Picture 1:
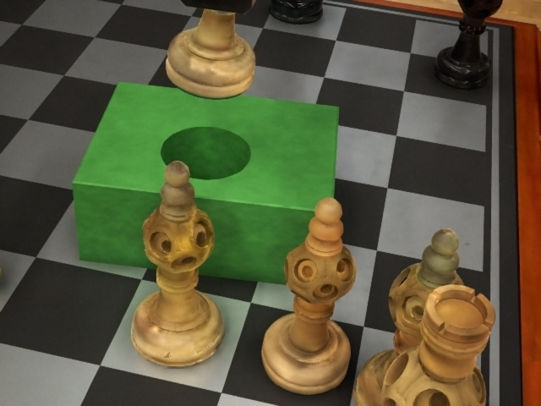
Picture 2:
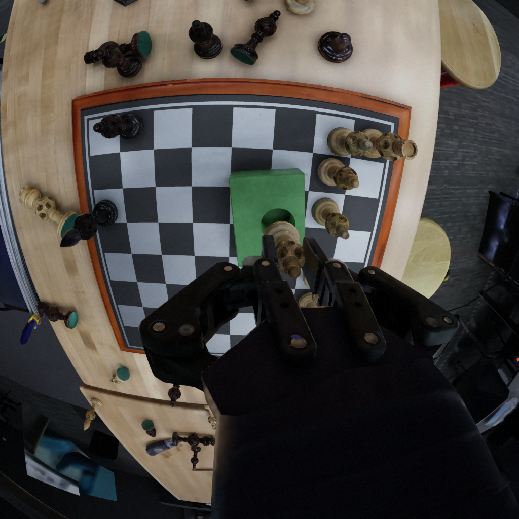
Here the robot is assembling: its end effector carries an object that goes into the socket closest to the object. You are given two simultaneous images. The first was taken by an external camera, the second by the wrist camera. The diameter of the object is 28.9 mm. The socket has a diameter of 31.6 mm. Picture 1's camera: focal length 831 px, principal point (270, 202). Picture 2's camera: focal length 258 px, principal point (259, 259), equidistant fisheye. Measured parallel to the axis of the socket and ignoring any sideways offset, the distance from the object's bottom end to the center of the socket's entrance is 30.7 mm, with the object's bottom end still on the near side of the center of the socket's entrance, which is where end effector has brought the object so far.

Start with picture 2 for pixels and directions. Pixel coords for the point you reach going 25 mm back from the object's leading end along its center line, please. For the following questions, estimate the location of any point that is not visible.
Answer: (284, 248)
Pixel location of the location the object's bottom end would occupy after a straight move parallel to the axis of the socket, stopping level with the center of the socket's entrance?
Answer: (277, 225)
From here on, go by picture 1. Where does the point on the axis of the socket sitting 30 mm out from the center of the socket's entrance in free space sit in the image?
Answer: (208, 78)
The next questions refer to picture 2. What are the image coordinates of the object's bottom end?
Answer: (280, 238)
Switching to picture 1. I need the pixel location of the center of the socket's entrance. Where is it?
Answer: (206, 152)
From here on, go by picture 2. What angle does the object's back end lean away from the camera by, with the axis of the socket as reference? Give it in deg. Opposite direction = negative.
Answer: -6
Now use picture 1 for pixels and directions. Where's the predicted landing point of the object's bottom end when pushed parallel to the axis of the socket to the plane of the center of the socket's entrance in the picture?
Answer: (206, 151)
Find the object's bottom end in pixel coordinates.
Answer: (208, 75)
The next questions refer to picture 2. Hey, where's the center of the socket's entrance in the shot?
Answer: (278, 225)
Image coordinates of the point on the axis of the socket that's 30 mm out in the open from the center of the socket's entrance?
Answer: (281, 238)
